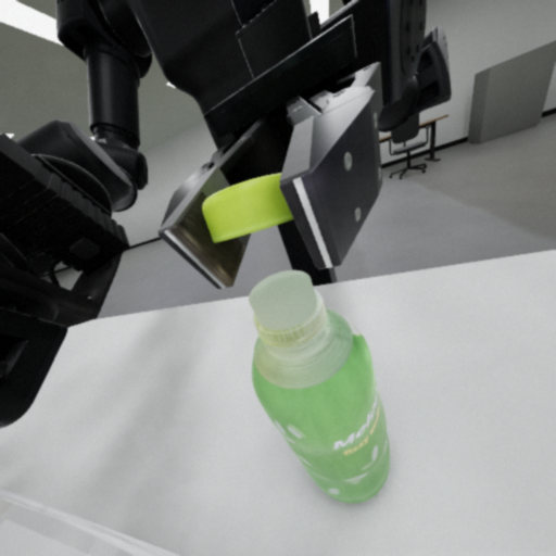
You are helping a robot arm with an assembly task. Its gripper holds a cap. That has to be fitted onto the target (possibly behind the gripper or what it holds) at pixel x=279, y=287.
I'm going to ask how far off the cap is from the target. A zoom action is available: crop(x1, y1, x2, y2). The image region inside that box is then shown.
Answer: crop(160, 150, 390, 380)
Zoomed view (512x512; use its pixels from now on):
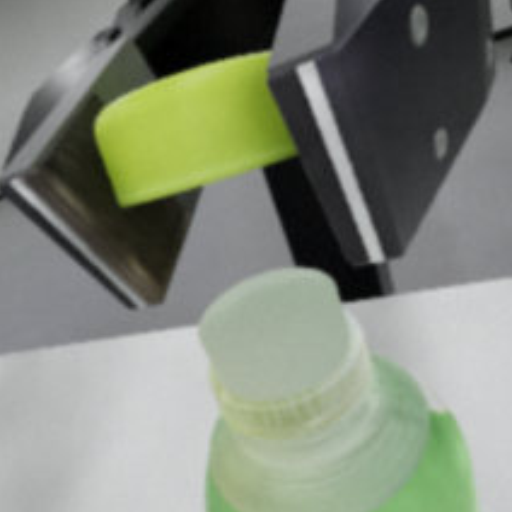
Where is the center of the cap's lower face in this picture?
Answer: [226, 173]
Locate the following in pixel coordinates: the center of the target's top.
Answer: [265, 307]
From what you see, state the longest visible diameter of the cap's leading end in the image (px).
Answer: 223 px
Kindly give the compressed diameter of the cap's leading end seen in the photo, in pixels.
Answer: 7 px
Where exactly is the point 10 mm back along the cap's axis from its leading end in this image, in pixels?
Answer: [204, 100]
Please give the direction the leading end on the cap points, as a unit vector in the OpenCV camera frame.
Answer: [0.28, 0.92, 0.29]
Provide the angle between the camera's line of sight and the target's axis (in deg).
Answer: 58.8°
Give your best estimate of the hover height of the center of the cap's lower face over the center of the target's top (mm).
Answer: 25.6 mm
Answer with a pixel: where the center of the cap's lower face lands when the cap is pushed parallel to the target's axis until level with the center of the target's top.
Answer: [281, 315]
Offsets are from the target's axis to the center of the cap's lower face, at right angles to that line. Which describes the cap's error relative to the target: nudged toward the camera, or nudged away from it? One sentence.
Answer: It's nudged toward the camera.
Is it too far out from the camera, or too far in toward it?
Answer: Too far in toward the camera, 4.4 mm.
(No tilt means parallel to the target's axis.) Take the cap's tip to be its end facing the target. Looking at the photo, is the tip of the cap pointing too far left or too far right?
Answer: It's pointing too far left.
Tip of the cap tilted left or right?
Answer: Left
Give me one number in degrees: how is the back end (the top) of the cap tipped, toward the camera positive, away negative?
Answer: -11.8°
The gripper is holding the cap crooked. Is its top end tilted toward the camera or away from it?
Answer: away
